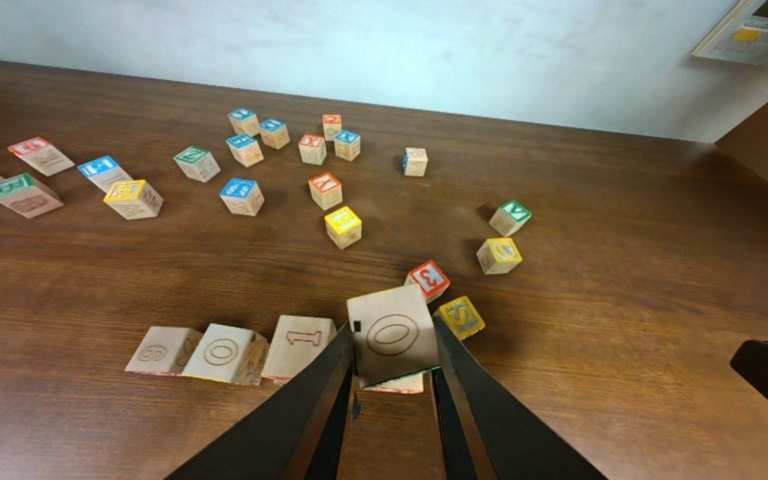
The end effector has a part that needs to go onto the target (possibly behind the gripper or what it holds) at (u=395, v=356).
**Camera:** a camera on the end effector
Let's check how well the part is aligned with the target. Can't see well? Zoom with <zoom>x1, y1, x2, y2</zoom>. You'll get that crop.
<zoom>320, 250, 480, 410</zoom>
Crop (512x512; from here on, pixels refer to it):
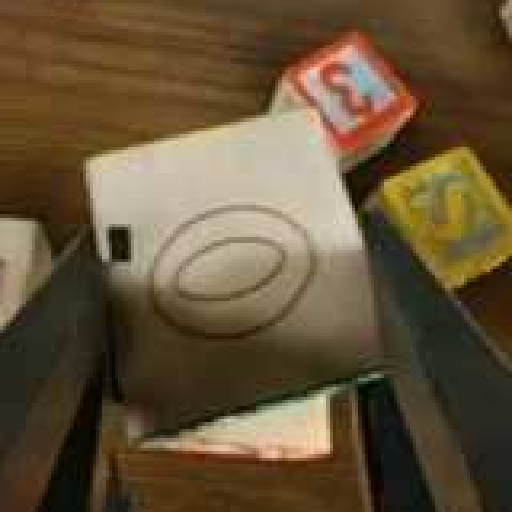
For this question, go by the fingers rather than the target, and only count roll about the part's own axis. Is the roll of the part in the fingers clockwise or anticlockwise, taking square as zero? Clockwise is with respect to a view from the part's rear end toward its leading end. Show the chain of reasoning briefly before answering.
Across its leading end, its midline runs from (129, 324) to (324, 272)
Square in the fingers, that would run from (127, 296) to (329, 299)
So it's rolled about 15° anticlockwise
Answer: Anticlockwise
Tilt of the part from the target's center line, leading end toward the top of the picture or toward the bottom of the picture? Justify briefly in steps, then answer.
Leading end at (228, 298)
20 mm back along its center line: (232, 270)
If it were straight, that would be at (246, 264)
The difference has a component of 5.8 px toward the bottom of the picture
At about 8.53 px/mm, that's 5.8 / 8.53 = 0.7 mm
Its rear end leans asin(0.7 / 20) = 2° that way, so its leading end points toward the top of the picture
Answer: Up
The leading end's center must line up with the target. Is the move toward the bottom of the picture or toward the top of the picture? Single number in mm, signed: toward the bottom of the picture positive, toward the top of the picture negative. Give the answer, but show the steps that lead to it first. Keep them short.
Leading end at (228, 298), target at (240, 339)
Gap along the axis ≈ 20.1 mm
Pushed straight on, it lands at (215, 322)
Its miss has a component of 16.8 px toward the top of the picture
Scale that way ≈ 6.57 px/mm
Offset = 16.8 / 6.57 = 2.6 mm
Answer: 2.6
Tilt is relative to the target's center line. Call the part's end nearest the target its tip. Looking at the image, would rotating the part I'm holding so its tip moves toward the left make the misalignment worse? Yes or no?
No
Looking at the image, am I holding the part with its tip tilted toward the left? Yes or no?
No
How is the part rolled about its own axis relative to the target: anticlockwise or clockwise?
Anticlockwise
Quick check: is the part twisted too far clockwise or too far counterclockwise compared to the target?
counterclockwise
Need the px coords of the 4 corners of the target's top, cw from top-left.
(162, 239), (323, 253), (330, 454), (143, 440)
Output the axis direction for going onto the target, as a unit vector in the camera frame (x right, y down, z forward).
[-0.09, 0.58, 0.81]
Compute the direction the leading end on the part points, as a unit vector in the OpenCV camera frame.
[0.01, 0.55, 0.83]
